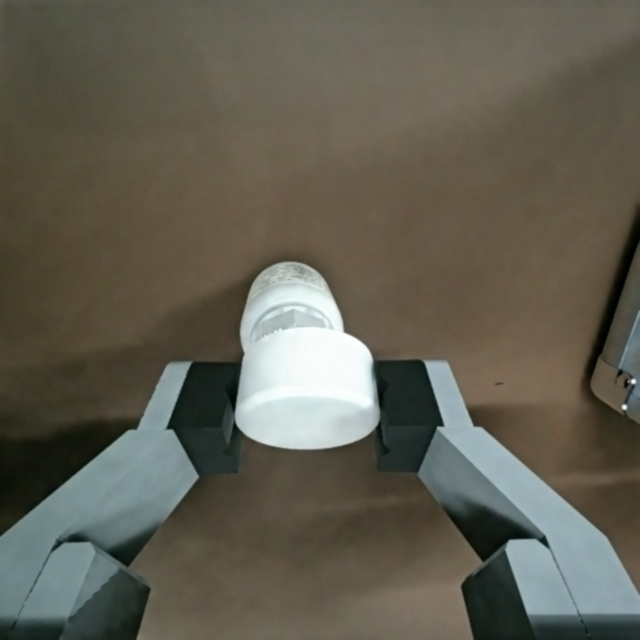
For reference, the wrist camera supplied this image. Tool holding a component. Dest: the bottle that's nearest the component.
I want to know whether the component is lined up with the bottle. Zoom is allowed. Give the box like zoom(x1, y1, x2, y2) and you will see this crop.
zoom(180, 210, 430, 460)
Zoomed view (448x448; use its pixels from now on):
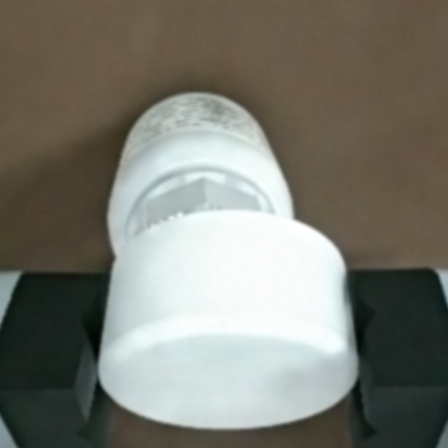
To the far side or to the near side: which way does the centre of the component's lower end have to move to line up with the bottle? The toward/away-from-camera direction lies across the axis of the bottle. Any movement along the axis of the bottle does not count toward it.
Far side
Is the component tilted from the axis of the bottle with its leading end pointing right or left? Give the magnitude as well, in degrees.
Right, 6°
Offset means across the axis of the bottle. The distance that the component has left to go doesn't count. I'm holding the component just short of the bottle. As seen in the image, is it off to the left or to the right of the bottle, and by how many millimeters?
To the right, 3 mm
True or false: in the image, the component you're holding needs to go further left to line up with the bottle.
True
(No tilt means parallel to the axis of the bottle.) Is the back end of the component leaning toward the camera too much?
No
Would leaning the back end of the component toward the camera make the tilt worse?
No
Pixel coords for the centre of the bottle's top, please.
[206, 277]
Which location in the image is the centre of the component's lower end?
[229, 279]
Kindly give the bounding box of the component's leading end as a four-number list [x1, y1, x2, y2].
[112, 207, 344, 333]
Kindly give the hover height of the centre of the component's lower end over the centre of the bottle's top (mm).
12 mm
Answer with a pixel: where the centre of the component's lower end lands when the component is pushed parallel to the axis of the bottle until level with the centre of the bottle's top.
[223, 238]
